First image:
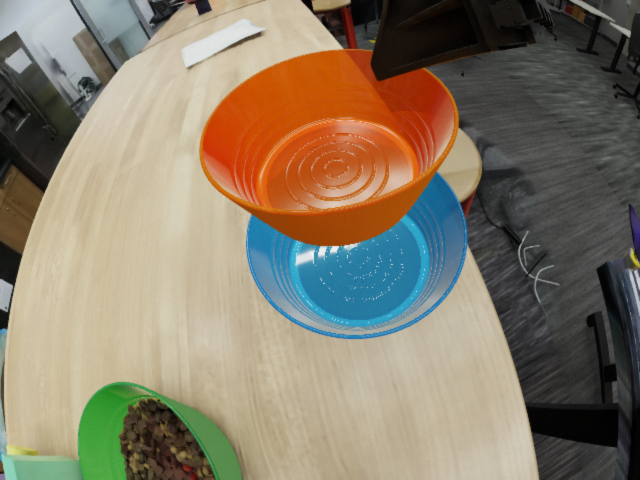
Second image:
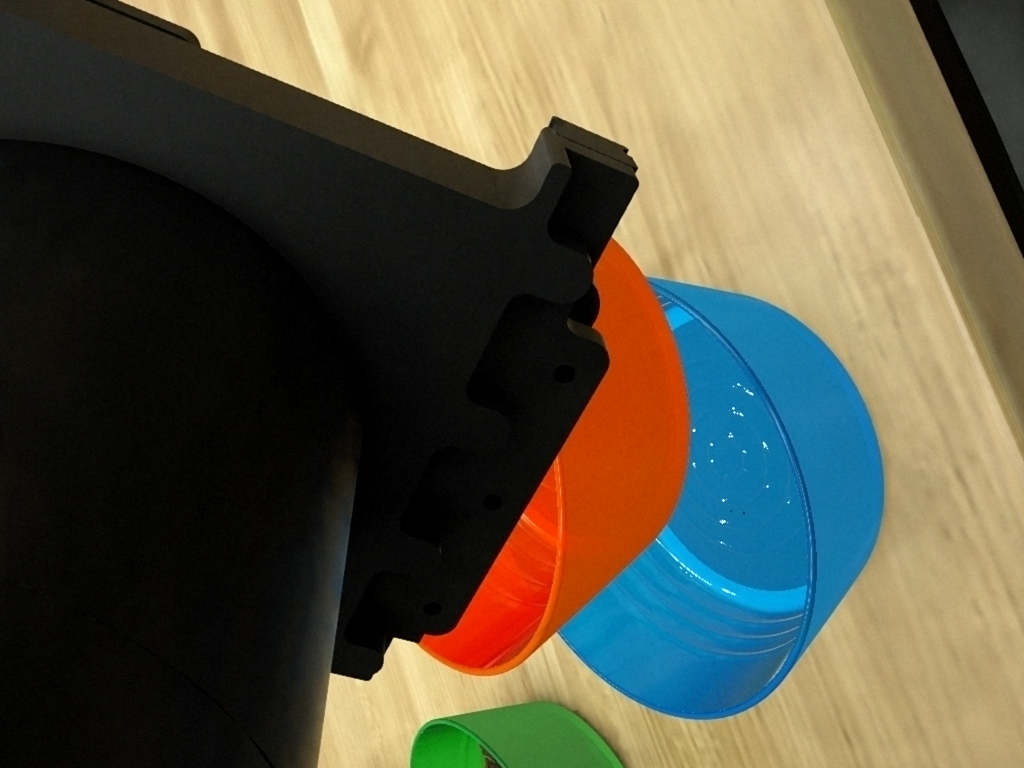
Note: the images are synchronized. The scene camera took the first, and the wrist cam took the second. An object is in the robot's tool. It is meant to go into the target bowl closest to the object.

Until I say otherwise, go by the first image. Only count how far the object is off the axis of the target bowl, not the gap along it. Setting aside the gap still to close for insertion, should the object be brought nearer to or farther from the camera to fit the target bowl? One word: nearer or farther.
nearer
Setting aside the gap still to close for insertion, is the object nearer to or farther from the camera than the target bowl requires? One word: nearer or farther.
farther
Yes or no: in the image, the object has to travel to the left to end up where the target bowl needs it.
No
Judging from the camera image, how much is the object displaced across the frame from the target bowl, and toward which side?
5.8 mm toward the left
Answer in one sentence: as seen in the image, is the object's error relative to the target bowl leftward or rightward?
Its error is leftward.
